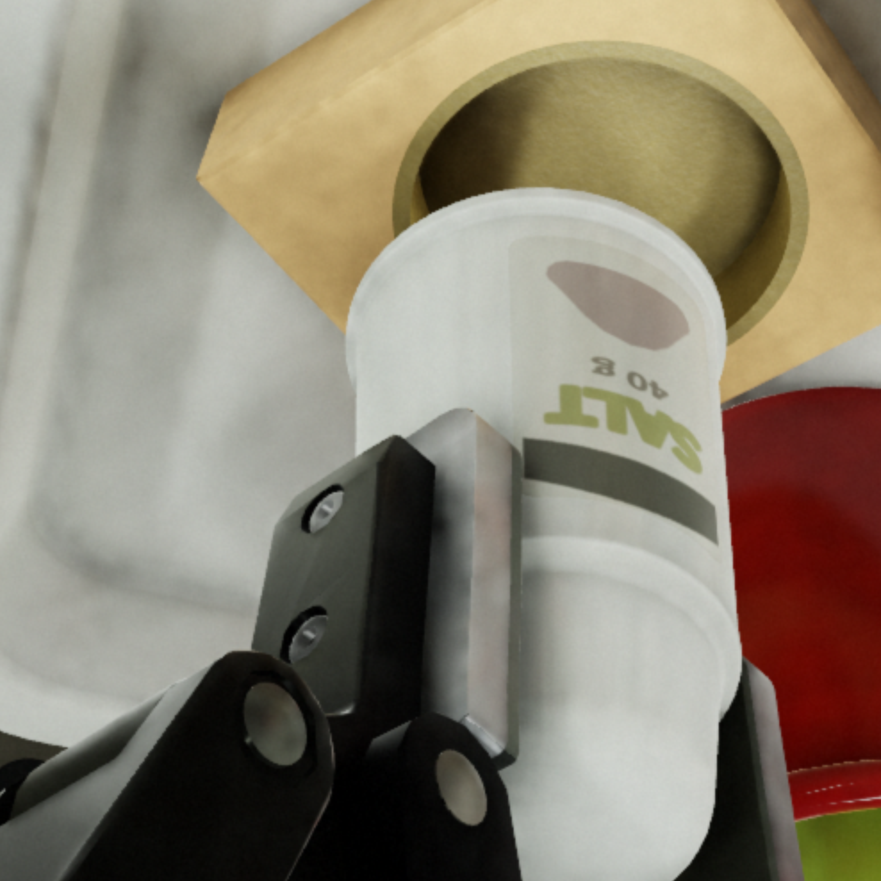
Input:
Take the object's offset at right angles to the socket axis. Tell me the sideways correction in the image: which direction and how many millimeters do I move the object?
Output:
Right, 8 mm
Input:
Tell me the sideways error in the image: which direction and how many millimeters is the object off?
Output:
Left, 8 mm
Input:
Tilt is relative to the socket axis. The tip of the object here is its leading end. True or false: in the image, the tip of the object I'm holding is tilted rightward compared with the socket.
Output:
False
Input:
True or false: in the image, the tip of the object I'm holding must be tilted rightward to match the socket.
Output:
True
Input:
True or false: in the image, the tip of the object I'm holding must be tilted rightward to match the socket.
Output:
True
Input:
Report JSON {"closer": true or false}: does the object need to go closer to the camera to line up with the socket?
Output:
{"closer": true}
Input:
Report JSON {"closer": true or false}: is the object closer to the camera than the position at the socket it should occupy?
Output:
{"closer": false}
